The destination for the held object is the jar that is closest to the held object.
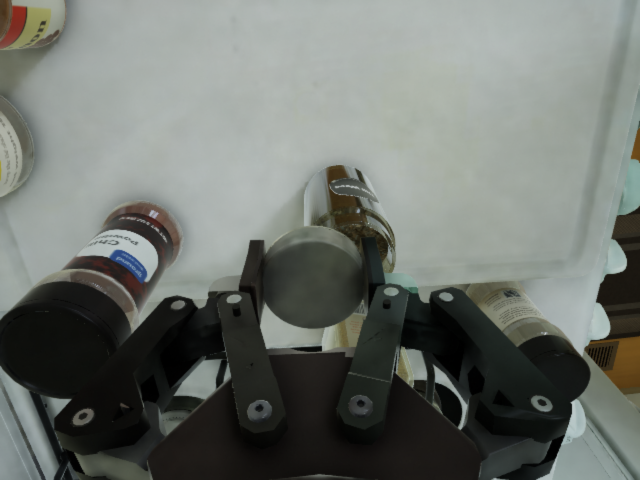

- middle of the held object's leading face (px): (313, 270)
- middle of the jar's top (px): (352, 261)
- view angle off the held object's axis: 31 degrees
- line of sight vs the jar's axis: 28 degrees
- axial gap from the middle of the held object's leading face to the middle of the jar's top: 2.5 mm
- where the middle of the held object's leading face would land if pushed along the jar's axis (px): (313, 268)
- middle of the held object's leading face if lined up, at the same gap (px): (353, 263)
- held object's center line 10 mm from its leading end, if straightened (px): (313, 282)

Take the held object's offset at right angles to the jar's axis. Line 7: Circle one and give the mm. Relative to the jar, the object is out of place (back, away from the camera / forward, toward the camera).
Back, away from the camera, 1.0 mm

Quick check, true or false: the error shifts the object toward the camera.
False

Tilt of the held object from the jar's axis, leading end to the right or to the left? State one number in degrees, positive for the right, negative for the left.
2

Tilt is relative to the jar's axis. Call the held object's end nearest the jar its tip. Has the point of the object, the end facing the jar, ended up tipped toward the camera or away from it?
Toward the camera
